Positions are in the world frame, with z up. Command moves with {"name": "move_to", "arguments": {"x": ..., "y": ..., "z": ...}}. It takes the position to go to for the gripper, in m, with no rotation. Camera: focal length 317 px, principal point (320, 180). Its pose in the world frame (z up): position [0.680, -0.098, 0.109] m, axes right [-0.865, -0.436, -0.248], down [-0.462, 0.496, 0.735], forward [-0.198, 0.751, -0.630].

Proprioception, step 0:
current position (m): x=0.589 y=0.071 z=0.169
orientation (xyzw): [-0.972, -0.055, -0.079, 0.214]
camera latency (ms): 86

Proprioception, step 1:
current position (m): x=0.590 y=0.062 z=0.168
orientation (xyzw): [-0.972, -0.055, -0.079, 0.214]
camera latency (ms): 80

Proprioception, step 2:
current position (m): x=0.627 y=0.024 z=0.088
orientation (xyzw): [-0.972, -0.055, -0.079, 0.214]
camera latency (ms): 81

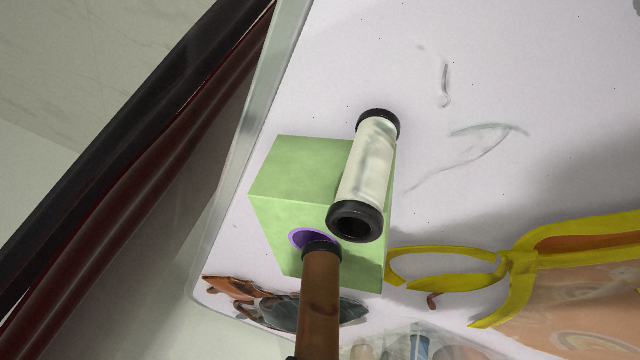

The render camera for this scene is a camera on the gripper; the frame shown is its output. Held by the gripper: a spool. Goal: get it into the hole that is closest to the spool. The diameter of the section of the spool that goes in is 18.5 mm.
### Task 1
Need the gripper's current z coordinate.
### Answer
0.088
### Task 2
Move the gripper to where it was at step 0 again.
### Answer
{"name": "move_to", "arguments": {"x": 0.589, "y": 0.071, "z": 0.169}}
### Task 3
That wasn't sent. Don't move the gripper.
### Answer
{"name": "move_to", "arguments": {"x": 0.627, "y": 0.024, "z": 0.088}}
